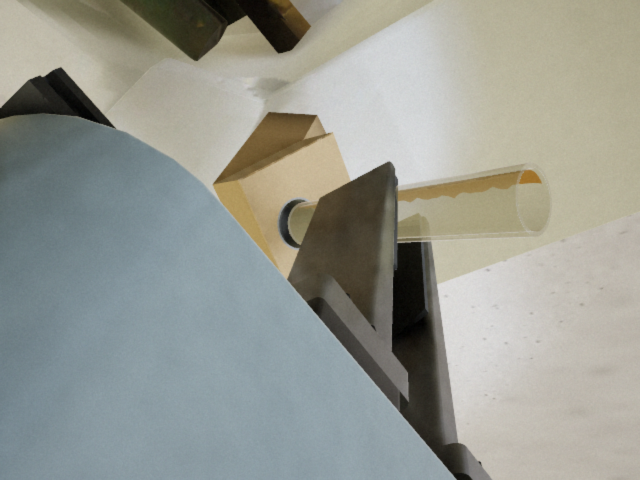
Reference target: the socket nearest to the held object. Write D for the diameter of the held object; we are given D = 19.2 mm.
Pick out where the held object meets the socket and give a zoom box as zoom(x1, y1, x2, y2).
zoom(200, 100, 440, 340)
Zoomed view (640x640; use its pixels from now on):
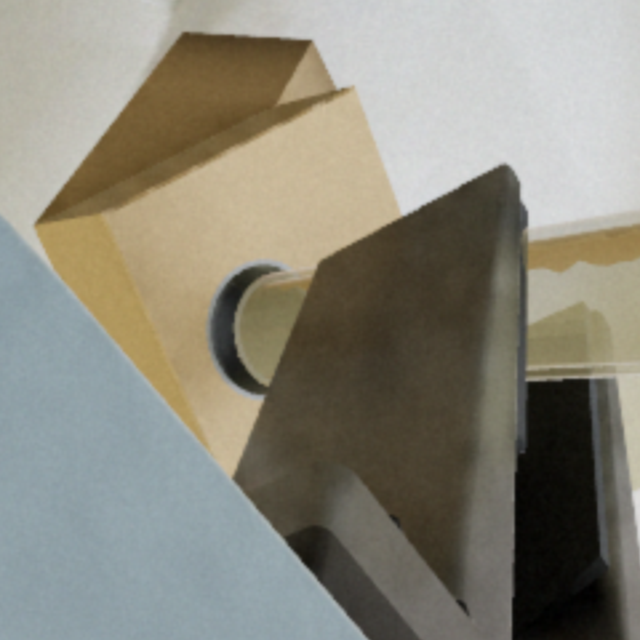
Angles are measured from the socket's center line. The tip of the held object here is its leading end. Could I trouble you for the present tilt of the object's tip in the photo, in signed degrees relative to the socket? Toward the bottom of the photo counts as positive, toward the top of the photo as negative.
+3.5°
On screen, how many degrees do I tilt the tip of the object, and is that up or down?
3.5°, up
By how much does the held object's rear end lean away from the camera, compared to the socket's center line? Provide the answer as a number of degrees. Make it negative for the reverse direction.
-0.3
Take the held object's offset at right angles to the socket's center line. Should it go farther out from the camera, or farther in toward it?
Farther out from the camera, 3.5 mm.
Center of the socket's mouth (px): (266, 330)
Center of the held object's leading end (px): (282, 331)
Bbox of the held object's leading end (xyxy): [233, 272, 328, 390]
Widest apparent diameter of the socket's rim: 131 px
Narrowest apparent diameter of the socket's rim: 106 px
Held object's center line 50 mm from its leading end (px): (509, 307)
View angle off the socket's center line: 35.6 degrees
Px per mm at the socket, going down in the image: 5.9
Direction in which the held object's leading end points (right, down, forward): [-0.61, 0.04, 0.79]
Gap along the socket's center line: 9.4 mm
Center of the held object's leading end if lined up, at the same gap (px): (299, 330)
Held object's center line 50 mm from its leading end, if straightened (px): (511, 330)
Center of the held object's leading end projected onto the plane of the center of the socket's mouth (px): (249, 331)
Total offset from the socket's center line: 3.5 mm
